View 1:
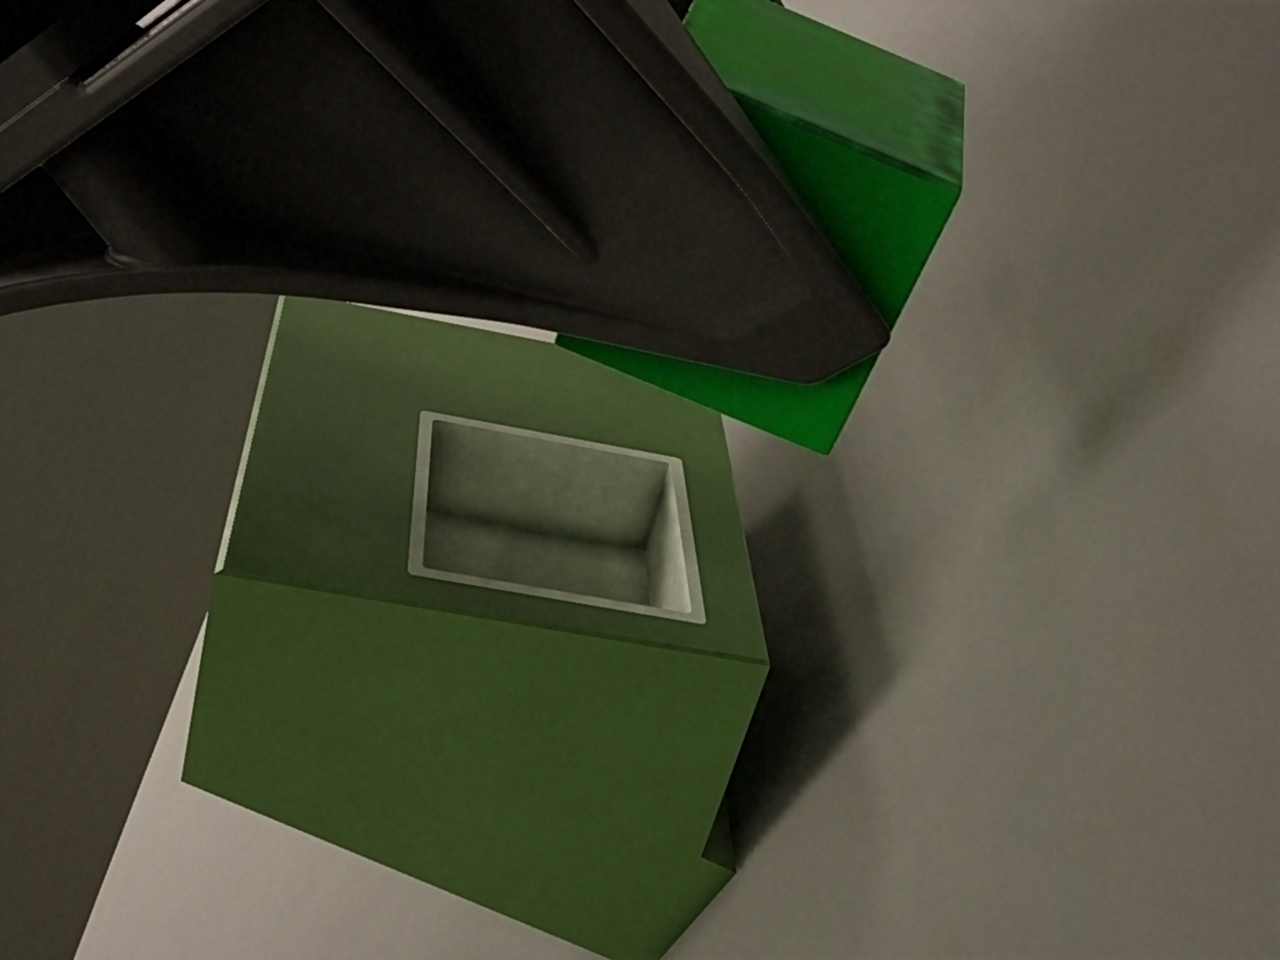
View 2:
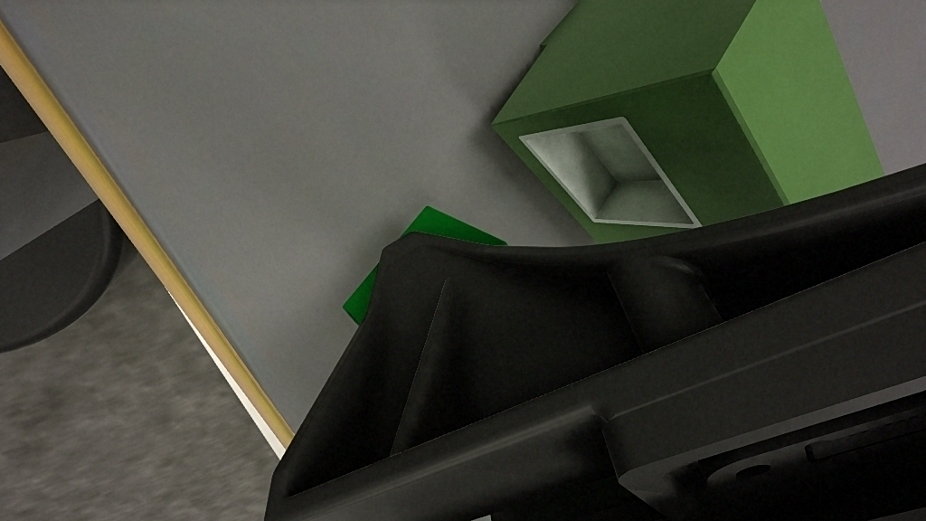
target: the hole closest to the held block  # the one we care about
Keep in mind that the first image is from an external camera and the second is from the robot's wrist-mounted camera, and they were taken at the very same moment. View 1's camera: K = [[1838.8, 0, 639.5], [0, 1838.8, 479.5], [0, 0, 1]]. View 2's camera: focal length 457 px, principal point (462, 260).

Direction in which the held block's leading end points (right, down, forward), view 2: [0.62, -0.77, 0.13]
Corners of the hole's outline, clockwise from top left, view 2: (525, 140), (621, 123), (694, 224), (594, 218)

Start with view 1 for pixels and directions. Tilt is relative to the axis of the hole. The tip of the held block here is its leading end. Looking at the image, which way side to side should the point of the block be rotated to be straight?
Right

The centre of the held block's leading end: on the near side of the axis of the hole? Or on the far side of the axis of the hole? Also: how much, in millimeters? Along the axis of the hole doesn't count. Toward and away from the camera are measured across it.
Near side, 6 mm

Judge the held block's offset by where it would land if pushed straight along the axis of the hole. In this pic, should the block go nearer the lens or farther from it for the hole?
Farther
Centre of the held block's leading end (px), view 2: (497, 260)
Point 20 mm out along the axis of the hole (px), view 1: (587, 395)

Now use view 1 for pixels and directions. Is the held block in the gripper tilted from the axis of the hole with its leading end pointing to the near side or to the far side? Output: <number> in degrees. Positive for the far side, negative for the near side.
1.2

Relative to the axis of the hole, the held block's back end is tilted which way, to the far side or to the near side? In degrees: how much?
Near side, 1.2°

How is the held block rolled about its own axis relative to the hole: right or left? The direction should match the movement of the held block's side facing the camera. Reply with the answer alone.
Left
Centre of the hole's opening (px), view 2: (605, 180)
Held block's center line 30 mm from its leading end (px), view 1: (797, 139)
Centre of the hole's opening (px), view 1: (555, 511)
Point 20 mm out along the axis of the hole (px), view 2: (572, 234)
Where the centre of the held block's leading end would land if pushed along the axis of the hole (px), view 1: (641, 558)
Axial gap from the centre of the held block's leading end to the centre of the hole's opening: 37 mm
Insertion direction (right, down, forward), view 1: [-0.25, 0.83, 0.50]
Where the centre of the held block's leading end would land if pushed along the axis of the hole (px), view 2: (560, 164)
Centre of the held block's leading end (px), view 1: (710, 336)
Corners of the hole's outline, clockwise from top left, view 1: (432, 418), (670, 463), (691, 613), (422, 567)
